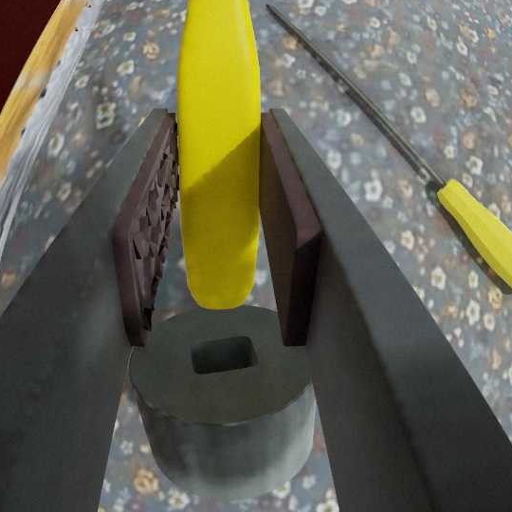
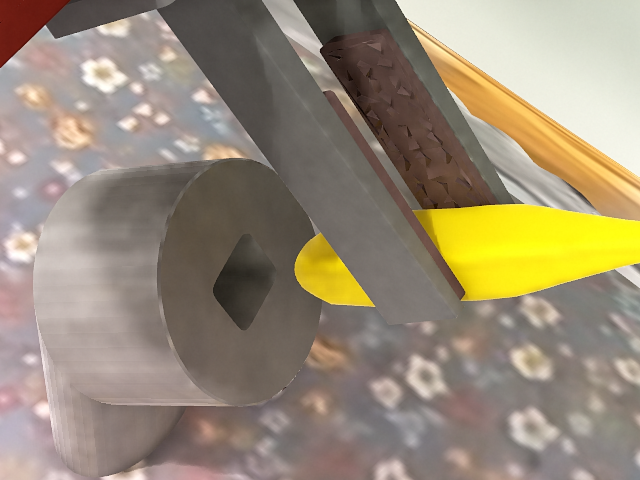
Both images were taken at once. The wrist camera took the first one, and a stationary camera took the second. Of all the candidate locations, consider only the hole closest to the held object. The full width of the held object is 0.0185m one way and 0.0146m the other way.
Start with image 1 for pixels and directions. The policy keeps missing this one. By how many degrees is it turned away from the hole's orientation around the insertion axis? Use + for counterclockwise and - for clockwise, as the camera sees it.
-6°
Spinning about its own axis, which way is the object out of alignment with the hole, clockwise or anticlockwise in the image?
It's out clockwise.
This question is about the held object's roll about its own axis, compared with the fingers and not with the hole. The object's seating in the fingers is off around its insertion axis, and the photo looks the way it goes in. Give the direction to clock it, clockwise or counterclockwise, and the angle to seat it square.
clockwise, 3°
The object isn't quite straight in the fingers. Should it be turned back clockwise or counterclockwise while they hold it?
It should be turned back clockwise, 3 degrees.
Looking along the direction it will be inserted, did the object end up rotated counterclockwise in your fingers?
Yes
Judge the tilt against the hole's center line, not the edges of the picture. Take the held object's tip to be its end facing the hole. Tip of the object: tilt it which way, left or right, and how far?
3° to the right
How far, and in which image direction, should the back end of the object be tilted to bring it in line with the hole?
3° to the left
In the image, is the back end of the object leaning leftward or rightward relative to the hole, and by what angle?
Rightward, 3°
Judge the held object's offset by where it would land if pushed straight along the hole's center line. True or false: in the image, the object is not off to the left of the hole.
True
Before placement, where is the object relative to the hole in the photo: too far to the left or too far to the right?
It's too far to the right.
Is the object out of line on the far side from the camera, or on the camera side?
On the camera side, 5.3 mm.
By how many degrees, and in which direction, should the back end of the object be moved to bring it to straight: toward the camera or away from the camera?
4°, away from the camera
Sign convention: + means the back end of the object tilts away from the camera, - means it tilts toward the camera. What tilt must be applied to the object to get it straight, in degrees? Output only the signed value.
+4
